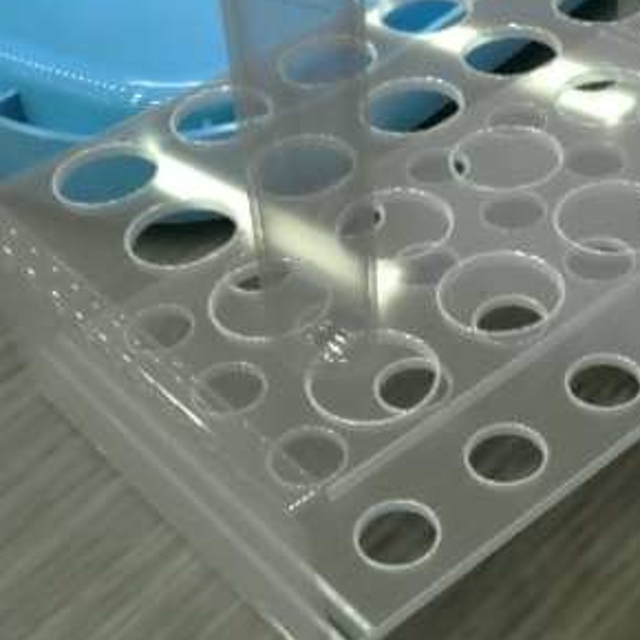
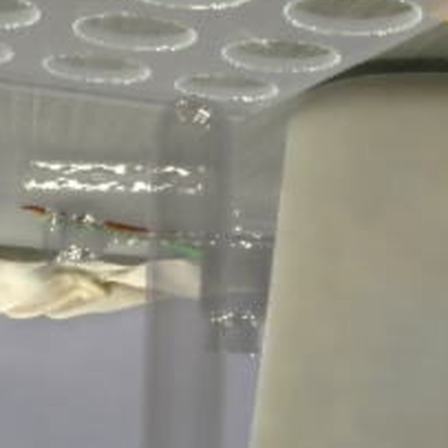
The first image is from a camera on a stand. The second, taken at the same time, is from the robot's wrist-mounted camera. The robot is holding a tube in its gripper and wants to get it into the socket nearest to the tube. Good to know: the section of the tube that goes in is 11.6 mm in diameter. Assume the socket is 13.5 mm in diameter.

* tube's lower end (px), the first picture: (326, 367)
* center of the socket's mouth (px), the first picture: (372, 374)
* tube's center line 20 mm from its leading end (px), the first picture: (311, 202)
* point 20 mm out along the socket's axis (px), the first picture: (348, 218)
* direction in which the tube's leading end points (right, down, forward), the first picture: [0.02, 0.69, 0.73]
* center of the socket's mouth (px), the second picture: (226, 88)
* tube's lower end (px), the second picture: (195, 97)
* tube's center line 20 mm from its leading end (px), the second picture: (189, 236)
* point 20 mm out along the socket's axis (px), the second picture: (217, 231)
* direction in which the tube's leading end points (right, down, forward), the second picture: [0.04, -1.00, 0.09]
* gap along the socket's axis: 1.0 mm
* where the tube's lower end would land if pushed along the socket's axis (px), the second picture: (195, 90)
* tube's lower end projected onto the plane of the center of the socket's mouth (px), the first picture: (328, 374)

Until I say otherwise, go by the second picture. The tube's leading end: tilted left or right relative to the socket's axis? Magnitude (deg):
2° left

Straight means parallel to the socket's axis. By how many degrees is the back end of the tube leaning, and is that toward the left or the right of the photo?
2°, toward the right.

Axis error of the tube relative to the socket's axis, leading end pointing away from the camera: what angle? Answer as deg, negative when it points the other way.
5

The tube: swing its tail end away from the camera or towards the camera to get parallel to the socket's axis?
away

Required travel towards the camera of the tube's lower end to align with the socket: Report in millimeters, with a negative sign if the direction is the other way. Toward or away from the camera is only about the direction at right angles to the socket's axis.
2.0

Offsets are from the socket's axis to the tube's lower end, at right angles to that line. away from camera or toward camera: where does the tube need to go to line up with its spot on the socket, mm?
toward camera, 2.0 mm

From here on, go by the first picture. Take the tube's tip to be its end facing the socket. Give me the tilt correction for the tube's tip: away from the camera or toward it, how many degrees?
Away from the camera, 3°

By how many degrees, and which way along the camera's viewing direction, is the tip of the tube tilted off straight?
3° toward the camera

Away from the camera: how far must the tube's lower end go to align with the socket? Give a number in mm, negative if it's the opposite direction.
-1.2
